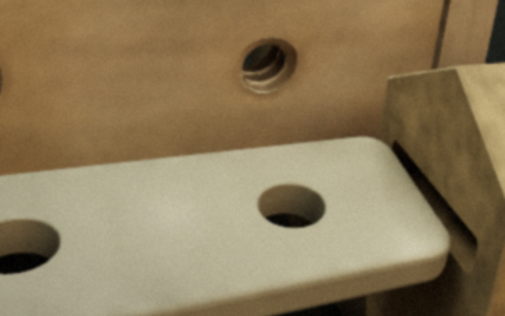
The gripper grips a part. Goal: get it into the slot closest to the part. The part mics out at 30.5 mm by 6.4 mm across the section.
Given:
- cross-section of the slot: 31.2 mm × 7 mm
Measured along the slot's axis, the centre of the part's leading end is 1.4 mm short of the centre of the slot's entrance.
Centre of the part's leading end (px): (416, 200)
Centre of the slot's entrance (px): (429, 202)
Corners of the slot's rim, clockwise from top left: (393, 137), (479, 241), (470, 279), (387, 170)
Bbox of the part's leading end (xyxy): [380, 136, 459, 273]
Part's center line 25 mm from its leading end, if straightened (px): (267, 223)
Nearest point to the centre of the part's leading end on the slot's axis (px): (421, 203)
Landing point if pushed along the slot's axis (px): (424, 199)
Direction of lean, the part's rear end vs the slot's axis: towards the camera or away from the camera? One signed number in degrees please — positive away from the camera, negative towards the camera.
-1
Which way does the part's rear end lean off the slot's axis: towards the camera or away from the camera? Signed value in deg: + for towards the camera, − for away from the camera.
+1
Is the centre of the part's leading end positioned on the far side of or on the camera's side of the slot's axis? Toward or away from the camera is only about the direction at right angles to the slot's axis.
Far side
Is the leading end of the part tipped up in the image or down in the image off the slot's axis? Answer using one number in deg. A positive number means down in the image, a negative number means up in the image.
0
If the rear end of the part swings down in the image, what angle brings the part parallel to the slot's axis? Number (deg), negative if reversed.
0
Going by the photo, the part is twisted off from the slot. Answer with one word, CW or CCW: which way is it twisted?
CW
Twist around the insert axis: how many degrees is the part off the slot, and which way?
6°, clockwise
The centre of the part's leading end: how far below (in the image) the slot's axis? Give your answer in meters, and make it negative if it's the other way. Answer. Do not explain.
-0.0006
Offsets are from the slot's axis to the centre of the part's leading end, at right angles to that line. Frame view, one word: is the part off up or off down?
up
